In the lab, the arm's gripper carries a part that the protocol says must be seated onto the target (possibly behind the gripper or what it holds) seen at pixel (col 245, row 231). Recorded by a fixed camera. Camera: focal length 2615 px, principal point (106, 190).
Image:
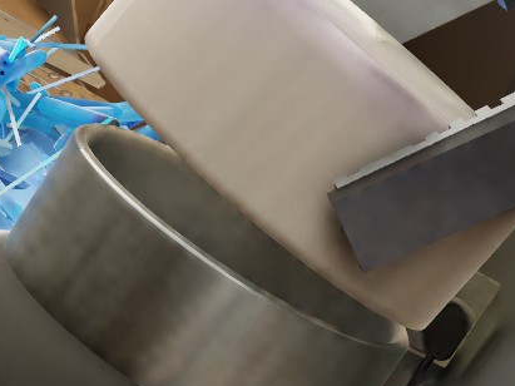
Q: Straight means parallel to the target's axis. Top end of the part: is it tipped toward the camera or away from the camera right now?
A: away

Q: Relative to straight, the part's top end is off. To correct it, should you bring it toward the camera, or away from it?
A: toward

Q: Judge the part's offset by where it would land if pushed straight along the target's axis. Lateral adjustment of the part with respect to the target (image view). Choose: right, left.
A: Right

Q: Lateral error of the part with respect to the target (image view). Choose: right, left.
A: Left

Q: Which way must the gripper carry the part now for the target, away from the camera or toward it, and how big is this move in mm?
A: Toward the camera, 10.7 mm.

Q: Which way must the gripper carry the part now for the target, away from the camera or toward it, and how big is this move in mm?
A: Toward the camera, 10.7 mm.

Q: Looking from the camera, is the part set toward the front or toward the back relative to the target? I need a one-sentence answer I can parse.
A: It is set toward the back.

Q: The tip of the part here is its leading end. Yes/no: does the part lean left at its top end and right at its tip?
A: no

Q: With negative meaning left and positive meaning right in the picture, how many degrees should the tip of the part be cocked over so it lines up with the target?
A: 8°

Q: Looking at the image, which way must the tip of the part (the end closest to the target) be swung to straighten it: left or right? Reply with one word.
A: right
